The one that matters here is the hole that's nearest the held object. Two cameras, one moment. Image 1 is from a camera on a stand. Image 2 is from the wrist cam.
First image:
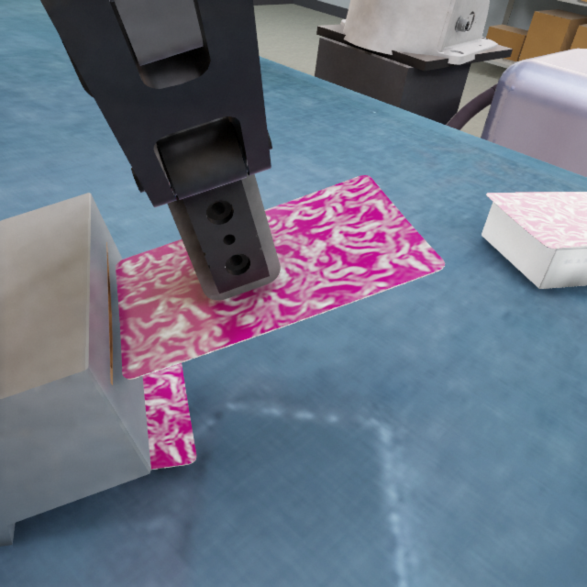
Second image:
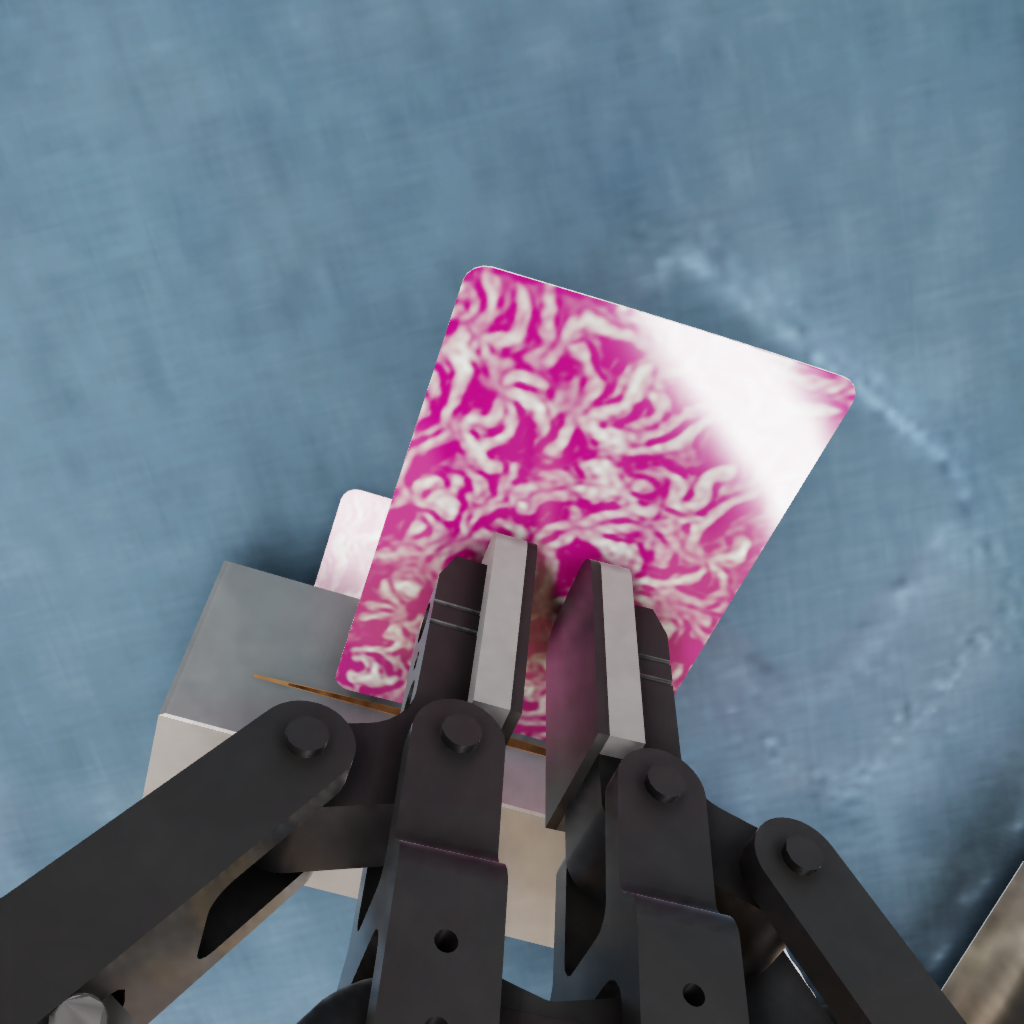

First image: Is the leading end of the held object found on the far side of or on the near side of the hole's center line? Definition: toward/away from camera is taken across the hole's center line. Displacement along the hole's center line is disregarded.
near side
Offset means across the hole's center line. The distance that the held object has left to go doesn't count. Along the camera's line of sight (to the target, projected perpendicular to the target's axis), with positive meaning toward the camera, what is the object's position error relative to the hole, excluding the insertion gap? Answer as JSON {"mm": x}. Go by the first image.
{"mm": 5.9}
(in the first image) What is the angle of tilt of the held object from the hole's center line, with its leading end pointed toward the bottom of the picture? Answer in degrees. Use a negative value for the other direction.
0.7
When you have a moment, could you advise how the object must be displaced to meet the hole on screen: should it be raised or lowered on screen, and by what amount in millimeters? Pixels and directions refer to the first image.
Raised, 4.0 mm
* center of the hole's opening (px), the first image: (109, 303)
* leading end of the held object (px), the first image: (119, 315)
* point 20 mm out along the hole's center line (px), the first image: (175, 281)
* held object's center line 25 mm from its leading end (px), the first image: (202, 285)
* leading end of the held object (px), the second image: (484, 725)
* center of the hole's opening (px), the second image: (443, 723)
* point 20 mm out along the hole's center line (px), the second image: (475, 651)
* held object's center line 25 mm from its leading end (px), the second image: (527, 633)
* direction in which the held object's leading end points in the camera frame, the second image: [-0.30, 0.73, 0.61]
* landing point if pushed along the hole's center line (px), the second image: (480, 733)
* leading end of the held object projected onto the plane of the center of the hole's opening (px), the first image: (110, 318)
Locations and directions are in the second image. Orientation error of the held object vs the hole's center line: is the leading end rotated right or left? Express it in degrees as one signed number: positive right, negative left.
0.3
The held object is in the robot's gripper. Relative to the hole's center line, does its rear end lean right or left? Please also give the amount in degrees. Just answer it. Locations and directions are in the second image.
0.3 deg left
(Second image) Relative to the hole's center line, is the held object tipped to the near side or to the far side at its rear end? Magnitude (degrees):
0.7 deg to the near side
